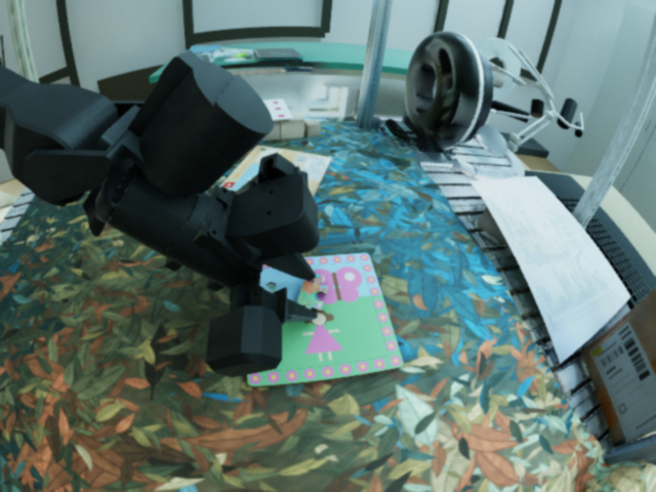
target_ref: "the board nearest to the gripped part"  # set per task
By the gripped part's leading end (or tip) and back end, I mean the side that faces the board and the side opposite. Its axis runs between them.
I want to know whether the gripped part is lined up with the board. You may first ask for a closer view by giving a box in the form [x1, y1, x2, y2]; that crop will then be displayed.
[160, 212, 440, 492]
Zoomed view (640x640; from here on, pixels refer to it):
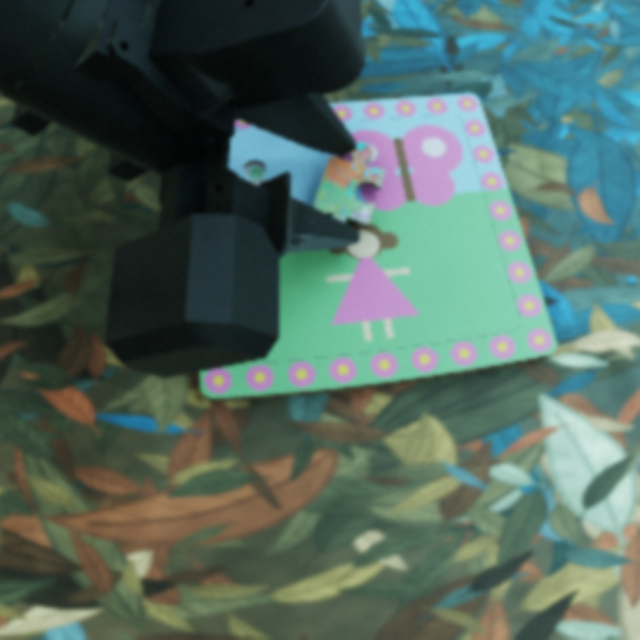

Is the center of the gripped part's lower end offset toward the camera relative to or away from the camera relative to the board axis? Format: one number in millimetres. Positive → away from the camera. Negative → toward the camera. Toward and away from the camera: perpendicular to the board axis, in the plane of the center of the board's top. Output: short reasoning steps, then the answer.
Leading end at (348, 192), board at (360, 226)
Gap along the axis ≈ 4.5 mm
Pushed straight on, it lands at (348, 197)
Its miss has a component of 27.3 px away from the camera
Scale that way ≈ 1.86 px/mm
Offset = 27.3 / 1.86 = 14.7 mm
Answer: +14.7

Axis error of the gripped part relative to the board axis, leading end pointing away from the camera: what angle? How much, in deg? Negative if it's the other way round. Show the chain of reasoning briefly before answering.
If it were straight, the gripped part would be seen about 33° from end-on
It's seen about 27° from end-on
Its back end leans 33 - 27 = 6° toward the camera, so its leading end points away from the camera
Answer: +6

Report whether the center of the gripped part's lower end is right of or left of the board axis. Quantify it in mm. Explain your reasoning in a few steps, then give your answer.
Leading end at (348, 192), board at (360, 226)
Gap along the axis ≈ 4.5 mm
Pushed straight on, it lands at (348, 197)
Its miss has a component of 13.9 px left
Scale that way ≈ 2.2 px/mm
Offset = 13.9 / 2.2 = 6.3 mm
Answer: Left, 6.3 mm

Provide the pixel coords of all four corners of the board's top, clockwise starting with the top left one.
(196, 112), (477, 92), (560, 353), (200, 399)

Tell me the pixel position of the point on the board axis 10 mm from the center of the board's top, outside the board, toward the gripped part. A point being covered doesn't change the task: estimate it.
(361, 214)

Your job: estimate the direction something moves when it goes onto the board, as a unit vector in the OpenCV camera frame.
[-0.08, 0.68, 0.73]

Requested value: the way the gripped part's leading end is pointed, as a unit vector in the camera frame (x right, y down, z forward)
[-0.07, 0.60, 0.80]
